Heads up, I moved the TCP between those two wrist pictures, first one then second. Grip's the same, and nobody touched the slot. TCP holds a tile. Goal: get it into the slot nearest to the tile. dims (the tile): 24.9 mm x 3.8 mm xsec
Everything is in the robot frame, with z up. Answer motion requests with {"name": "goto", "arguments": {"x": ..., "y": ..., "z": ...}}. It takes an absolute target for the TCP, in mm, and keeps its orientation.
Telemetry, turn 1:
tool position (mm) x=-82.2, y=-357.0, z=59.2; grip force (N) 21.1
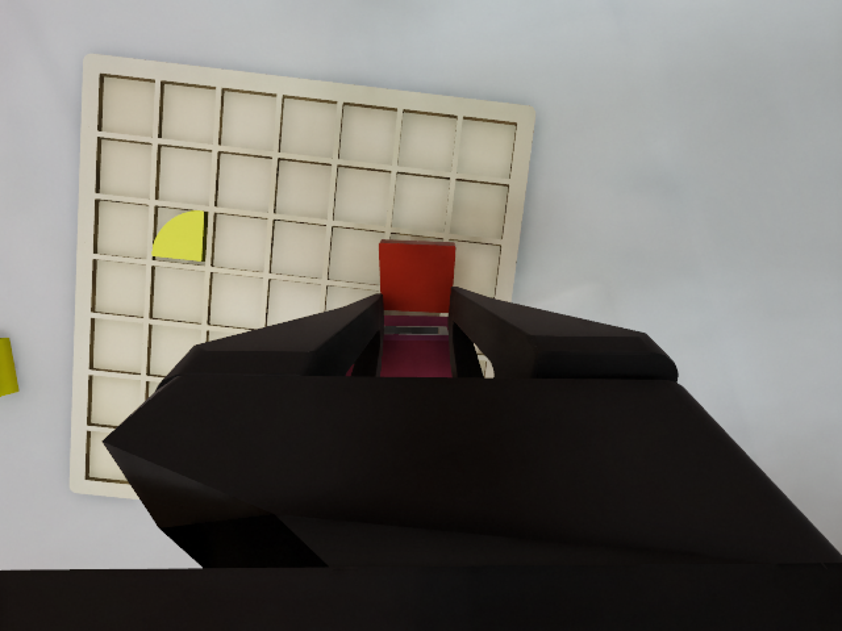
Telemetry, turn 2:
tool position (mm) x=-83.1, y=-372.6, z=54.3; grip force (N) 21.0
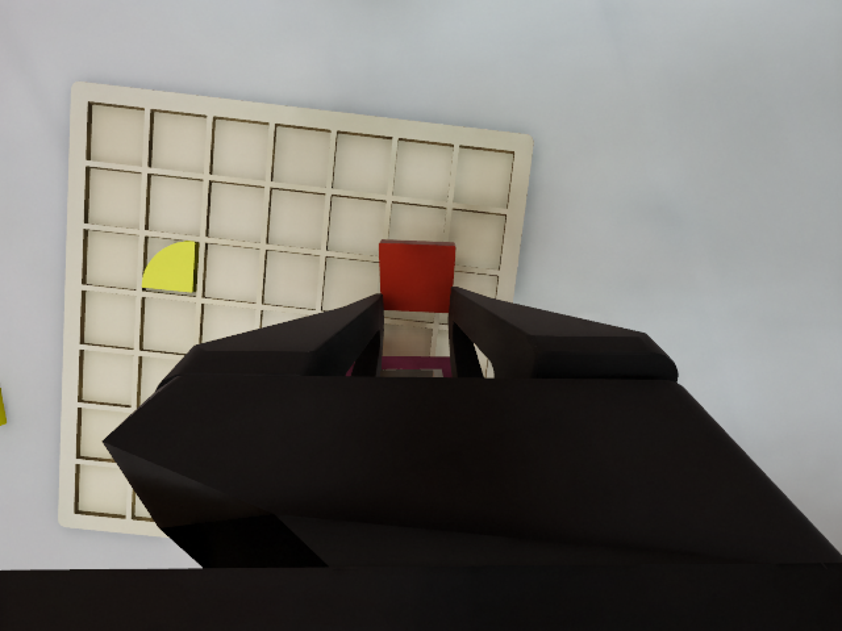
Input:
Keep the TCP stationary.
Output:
{"name": "goto", "arguments": {"x": -83.1, "y": -372.6, "z": 54.3}}

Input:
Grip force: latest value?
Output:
21.0 N

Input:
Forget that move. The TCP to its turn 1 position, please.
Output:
{"name": "goto", "arguments": {"x": -82.2, "y": -357.0, "z": 59.2}}
